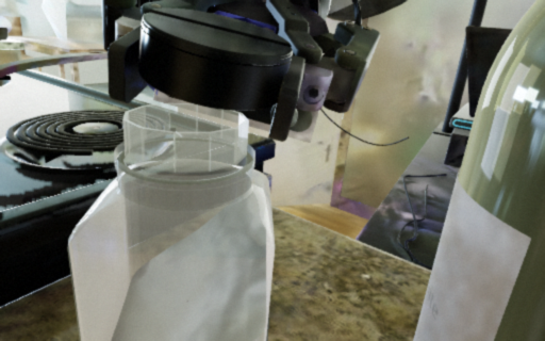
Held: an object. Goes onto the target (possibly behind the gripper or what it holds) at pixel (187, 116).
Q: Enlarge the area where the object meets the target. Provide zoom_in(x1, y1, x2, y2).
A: zoom_in(60, 0, 400, 340)
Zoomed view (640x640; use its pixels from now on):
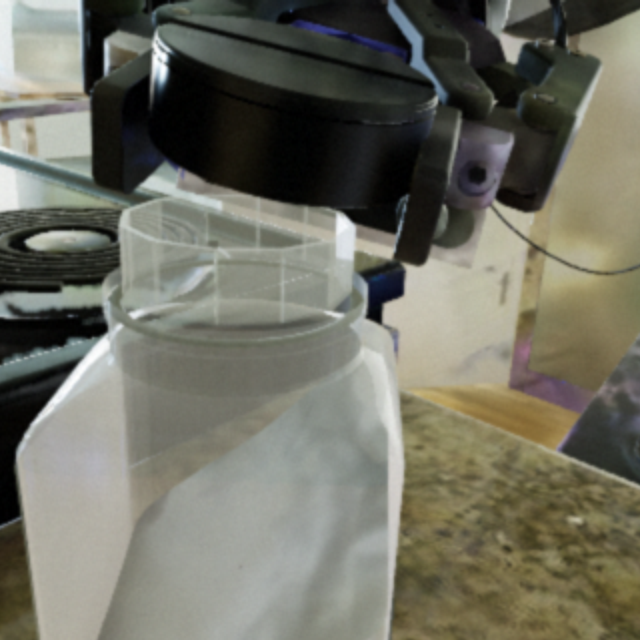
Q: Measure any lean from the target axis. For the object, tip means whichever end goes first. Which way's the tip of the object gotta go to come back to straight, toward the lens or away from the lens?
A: Toward
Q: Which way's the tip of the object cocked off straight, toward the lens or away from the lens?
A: Away
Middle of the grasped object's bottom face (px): (287, 151)
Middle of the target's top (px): (240, 218)
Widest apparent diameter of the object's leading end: 272 px
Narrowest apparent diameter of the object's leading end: 91 px
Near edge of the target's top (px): (235, 251)
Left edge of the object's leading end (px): (148, 126)
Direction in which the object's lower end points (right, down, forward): [-0.24, 0.83, 0.50]
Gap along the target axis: 14.7 mm
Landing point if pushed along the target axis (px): (286, 220)
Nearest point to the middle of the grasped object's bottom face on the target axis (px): (239, 148)
